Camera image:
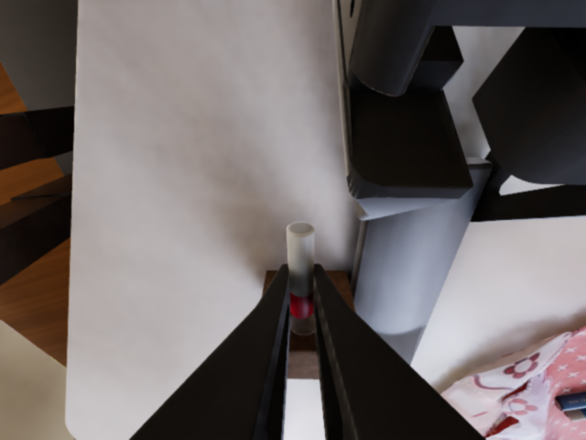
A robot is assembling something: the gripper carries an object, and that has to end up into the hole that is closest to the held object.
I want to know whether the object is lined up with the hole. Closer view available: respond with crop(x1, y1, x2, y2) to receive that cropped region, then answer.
crop(230, 220, 370, 360)
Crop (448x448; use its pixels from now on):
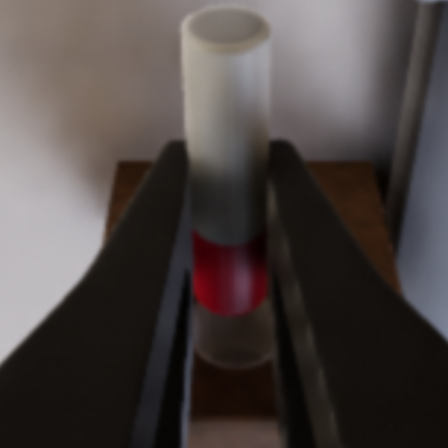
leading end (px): (230, 293)
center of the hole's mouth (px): (236, 325)
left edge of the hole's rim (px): (191, 325)
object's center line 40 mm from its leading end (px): (226, 55)
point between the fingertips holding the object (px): (228, 174)
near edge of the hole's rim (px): (236, 365)
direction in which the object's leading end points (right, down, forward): [0.03, 0.87, 0.49]
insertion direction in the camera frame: [0.03, 0.88, 0.48]
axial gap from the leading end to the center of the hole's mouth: 5 mm
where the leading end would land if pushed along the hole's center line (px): (231, 316)
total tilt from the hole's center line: 0.5°
